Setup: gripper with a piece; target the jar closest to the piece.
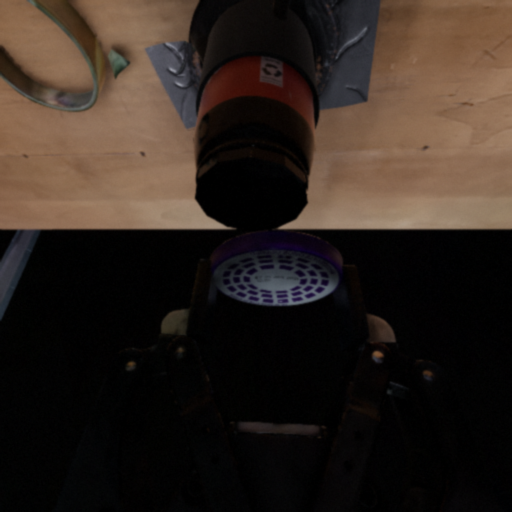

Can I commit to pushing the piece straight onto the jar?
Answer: Not yet. Tilt the piece's back end 3.3 degrees away from the camera, pivoting on its leading end. Move the piece 14 mm left and 12 mm toward the camera. Then push it straight on.
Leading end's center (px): [275, 268]
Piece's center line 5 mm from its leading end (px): [275, 276]
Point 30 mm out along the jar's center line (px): [248, 249]
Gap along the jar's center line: 34 mm
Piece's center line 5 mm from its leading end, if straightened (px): [275, 277]
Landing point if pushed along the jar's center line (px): [275, 214]
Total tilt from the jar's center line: 3.3 degrees
